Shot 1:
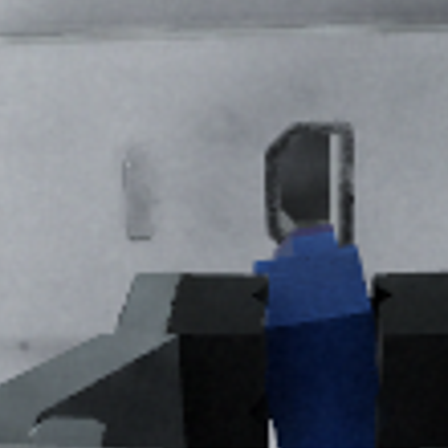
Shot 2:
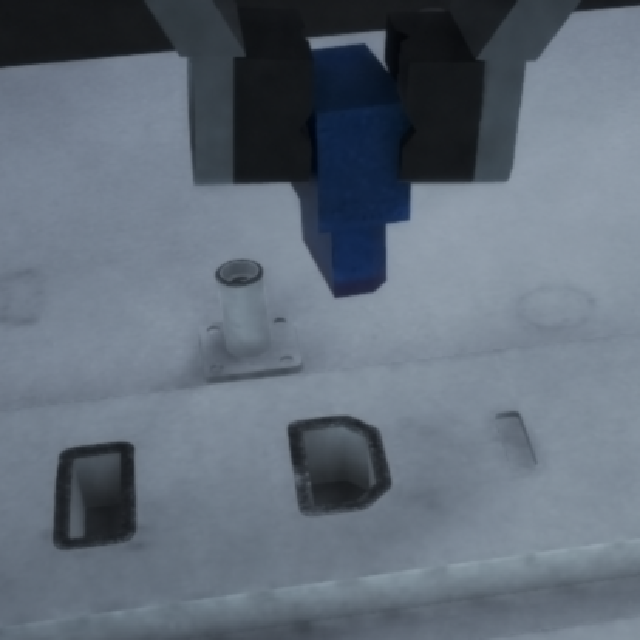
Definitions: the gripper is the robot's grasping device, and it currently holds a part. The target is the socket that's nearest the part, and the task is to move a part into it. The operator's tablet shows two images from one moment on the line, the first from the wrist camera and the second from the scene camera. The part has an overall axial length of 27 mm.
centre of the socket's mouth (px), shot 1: (309, 191)
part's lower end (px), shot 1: (311, 289)
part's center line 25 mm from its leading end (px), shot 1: (331, 391)
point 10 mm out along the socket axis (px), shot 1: (317, 212)
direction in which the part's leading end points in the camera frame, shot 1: [-0.06, -0.29, 0.96]
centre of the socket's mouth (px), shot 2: (339, 462)
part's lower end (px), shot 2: (346, 264)
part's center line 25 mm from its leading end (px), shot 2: (338, 94)
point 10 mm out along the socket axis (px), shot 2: (334, 410)
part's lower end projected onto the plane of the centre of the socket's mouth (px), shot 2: (360, 450)
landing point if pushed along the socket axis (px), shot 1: (287, 204)
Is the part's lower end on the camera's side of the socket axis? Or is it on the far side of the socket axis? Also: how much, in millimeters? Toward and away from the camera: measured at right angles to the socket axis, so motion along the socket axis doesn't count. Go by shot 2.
far side, 2.4 mm
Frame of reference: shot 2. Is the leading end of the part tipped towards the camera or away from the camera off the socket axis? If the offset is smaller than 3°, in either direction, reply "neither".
neither
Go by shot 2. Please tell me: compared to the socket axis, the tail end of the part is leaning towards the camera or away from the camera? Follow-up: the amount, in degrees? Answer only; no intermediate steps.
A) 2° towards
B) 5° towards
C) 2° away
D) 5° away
C
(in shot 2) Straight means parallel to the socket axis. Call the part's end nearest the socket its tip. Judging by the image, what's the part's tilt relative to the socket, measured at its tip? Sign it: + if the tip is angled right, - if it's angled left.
-2°
